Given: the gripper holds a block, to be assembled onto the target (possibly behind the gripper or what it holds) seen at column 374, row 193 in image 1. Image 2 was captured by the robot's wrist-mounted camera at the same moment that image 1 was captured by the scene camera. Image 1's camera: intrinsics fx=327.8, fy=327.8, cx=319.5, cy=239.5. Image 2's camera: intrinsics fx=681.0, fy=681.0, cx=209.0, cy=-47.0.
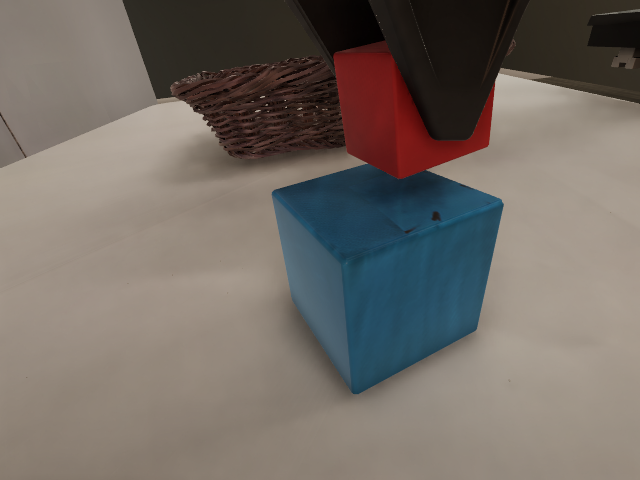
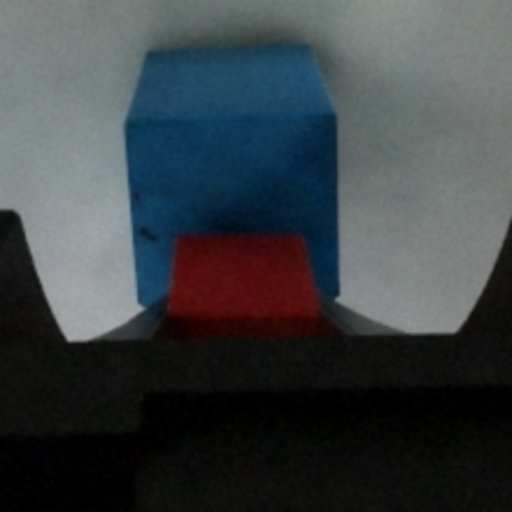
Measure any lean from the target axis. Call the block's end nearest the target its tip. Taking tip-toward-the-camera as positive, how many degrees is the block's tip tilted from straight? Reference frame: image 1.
-2 degrees

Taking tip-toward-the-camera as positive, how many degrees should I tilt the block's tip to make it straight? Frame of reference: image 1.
2 degrees

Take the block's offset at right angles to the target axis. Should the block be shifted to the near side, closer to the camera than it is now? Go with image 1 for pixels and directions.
Yes

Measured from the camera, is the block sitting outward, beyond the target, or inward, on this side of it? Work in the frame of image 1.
Outward

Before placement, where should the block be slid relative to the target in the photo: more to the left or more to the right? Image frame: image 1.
It should be slid more to the left.

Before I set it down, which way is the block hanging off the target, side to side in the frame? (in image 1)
Right

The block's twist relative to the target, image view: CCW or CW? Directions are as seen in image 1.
CW

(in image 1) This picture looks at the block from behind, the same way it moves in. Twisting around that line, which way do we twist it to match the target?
Counterclockwise.

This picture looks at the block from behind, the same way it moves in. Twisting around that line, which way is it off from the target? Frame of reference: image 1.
Clockwise.

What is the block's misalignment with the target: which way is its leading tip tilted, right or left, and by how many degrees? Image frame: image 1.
Right, 3 degrees
